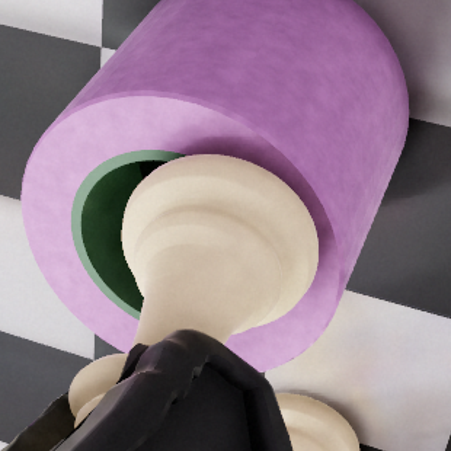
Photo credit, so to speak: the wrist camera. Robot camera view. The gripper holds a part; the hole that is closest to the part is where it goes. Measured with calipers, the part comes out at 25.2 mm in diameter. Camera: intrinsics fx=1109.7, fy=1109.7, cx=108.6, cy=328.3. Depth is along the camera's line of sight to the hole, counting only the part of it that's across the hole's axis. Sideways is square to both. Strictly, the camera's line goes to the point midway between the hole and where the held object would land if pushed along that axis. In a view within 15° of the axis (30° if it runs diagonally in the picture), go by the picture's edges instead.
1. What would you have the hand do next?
Swing the part's back end 4 degrees left, pivoting on its leading end. Shift the part 4.6 mm left and 7.9 mm away from the camera. Then push it straight in.
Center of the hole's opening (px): [173, 248]
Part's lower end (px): [222, 233]
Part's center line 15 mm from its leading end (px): [190, 310]
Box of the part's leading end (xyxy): [130, 150, 319, 308]
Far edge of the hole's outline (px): [137, 310]
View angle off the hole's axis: 41 degrees
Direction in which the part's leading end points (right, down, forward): [0.33, -0.66, 0.68]
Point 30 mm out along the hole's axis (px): [82, 394]
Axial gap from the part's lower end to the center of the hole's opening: 1.7 mm
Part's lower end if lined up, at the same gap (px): [168, 255]
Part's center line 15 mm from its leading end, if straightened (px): [182, 303]
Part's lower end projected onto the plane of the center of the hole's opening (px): [227, 226]
